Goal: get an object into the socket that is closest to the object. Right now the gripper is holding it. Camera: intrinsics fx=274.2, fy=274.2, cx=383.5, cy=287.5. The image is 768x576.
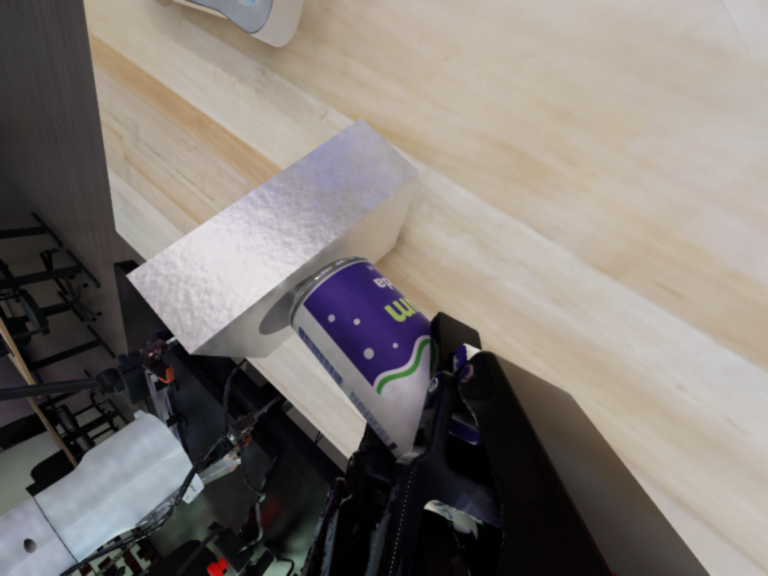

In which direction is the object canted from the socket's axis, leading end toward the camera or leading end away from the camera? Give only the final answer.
Away
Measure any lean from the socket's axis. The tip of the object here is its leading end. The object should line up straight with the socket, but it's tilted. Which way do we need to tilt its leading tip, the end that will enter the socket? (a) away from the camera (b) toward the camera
b
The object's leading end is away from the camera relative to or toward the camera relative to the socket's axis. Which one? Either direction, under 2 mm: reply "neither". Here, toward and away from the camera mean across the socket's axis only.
Toward
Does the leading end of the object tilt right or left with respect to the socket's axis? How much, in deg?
Right, 1°
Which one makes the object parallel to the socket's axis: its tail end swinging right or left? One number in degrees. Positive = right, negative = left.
1
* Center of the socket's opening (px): [301, 301]
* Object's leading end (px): [327, 288]
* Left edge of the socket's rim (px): [262, 334]
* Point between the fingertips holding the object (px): [421, 355]
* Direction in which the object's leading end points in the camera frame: [-0.67, -0.67, 0.30]
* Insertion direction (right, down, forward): [-0.69, -0.71, 0.12]
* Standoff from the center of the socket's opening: 7 mm
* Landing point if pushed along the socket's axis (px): [319, 279]
